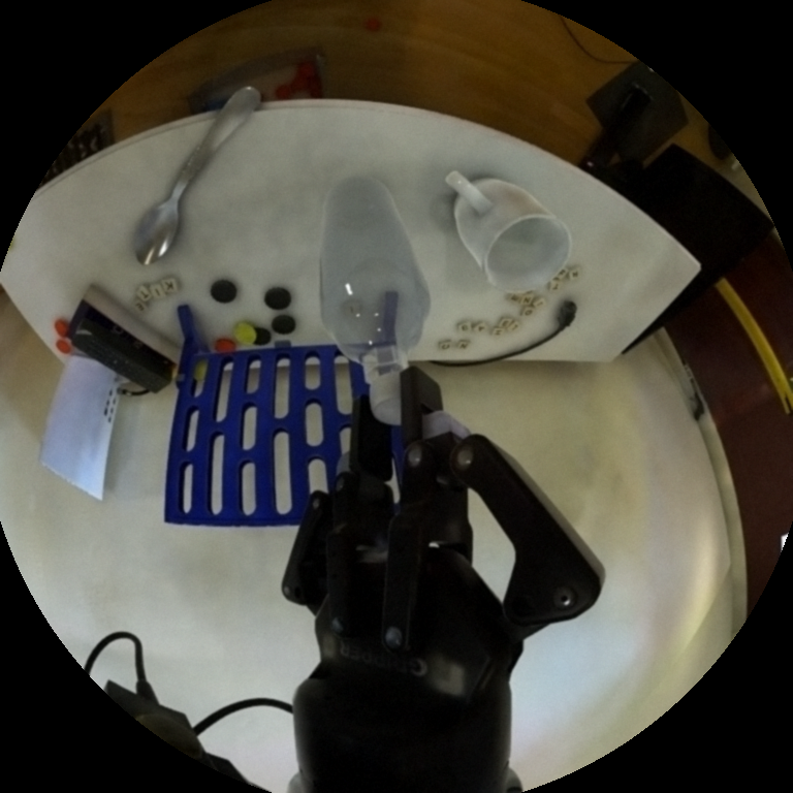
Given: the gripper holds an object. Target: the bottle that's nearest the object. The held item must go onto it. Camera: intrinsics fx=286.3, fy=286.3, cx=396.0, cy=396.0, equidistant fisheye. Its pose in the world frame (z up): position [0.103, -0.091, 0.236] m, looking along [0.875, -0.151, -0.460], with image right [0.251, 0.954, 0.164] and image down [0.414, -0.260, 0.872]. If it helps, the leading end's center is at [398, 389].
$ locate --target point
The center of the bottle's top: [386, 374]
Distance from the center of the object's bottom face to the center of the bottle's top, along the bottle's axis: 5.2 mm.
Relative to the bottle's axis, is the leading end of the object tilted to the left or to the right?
right
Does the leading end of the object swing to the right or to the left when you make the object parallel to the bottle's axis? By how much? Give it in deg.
7° left
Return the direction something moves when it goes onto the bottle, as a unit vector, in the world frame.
[0.00, 0.00, -1.00]
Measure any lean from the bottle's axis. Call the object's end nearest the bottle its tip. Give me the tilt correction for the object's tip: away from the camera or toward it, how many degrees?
Toward the camera, 8°
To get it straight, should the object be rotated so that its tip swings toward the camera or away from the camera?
Toward the camera
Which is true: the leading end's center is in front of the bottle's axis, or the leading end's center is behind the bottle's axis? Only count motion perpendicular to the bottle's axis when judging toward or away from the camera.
behind
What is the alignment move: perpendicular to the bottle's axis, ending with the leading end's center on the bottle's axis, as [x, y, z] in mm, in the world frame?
[-7.6, -2.9, 0.0]
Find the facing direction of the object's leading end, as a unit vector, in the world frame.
[0.16, 0.09, -0.98]
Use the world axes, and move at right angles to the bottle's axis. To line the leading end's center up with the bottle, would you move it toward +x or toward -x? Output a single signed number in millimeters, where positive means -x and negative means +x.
7.6
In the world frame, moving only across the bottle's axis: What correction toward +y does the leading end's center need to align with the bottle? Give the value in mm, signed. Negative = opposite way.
-2.9
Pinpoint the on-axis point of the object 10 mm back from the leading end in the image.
[399, 406]
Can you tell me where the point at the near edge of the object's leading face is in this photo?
[395, 371]
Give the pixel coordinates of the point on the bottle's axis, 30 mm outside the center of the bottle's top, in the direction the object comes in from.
[396, 433]
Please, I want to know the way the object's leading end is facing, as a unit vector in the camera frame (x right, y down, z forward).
[-0.04, -0.81, 0.58]
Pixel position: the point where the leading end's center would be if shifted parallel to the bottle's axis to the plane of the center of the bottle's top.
[396, 380]
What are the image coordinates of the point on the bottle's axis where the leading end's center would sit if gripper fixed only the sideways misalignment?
[388, 384]
